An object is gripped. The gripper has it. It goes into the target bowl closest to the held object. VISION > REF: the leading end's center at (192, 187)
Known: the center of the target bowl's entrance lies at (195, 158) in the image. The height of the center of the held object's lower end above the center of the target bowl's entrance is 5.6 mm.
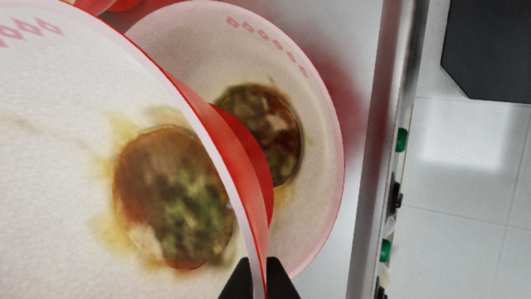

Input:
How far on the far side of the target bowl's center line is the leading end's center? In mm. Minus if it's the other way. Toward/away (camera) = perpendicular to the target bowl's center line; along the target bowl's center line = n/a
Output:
5.5
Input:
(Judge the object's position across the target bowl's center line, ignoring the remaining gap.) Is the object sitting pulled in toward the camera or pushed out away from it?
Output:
Pushed out away from the camera, 5.5 mm.
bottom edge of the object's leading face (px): (224, 269)
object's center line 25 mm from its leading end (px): (165, 200)
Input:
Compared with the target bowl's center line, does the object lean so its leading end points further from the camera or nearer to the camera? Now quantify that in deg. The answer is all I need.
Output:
1° further
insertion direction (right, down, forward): [0.41, -0.16, 0.90]
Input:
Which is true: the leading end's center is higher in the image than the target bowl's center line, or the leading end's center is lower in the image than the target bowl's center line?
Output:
lower
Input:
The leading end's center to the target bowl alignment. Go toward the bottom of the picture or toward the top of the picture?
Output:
up
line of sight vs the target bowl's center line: 37°
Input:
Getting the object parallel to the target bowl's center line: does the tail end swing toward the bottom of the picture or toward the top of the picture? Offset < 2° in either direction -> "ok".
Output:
ok
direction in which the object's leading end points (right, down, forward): [0.39, -0.18, 0.90]
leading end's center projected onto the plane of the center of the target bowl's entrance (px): (197, 185)
